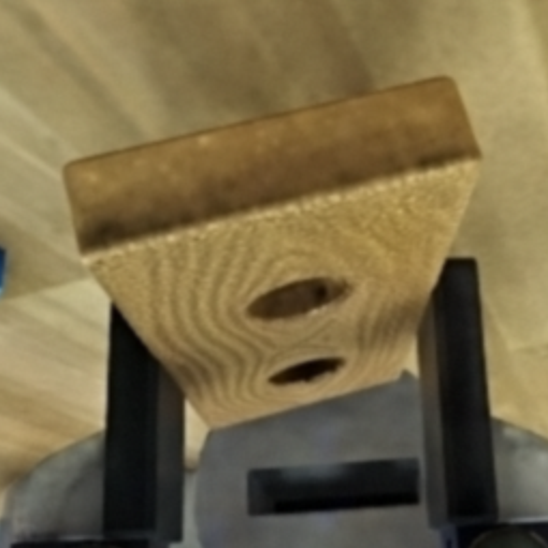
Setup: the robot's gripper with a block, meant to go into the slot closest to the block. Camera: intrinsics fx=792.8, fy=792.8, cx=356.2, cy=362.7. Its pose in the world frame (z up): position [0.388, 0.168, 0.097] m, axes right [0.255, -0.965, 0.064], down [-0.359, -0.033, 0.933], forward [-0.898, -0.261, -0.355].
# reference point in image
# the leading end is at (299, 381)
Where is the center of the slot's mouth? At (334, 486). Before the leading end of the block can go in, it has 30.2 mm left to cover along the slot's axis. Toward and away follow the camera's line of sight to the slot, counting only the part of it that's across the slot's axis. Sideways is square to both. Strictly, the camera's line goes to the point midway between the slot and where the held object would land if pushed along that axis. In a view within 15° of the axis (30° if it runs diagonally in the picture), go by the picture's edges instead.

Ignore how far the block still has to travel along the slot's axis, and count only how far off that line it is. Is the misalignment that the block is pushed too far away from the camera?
Yes

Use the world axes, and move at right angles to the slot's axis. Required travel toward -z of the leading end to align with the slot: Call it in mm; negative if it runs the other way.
-15.7

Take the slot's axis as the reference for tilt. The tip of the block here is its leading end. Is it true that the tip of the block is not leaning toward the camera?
Yes

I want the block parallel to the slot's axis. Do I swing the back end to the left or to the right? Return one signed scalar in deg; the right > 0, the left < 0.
-3.5

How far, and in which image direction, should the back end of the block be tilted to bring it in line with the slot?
3.5° to the left

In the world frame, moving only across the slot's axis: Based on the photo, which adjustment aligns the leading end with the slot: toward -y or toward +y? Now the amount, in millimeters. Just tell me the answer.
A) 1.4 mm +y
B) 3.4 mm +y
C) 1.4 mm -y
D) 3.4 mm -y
D

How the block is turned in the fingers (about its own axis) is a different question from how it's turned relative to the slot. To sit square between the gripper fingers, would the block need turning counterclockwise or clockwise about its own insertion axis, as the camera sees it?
Clockwise

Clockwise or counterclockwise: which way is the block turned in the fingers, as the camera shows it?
counterclockwise

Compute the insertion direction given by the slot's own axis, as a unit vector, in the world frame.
[-0.95, -0.31, 0.00]

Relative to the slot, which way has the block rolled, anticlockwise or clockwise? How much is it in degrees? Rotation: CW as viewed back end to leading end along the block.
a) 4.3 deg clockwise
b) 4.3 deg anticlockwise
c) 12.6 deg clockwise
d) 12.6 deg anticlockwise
d

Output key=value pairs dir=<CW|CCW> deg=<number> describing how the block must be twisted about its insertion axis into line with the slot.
dir=CW deg=12.6

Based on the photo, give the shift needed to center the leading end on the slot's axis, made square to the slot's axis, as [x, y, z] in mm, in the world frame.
[1.1, -3.4, 15.7]
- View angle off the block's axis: 13.9 deg
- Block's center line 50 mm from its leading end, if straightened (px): (255, 267)
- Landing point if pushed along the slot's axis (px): (315, 423)
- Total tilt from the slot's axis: 8.1 deg
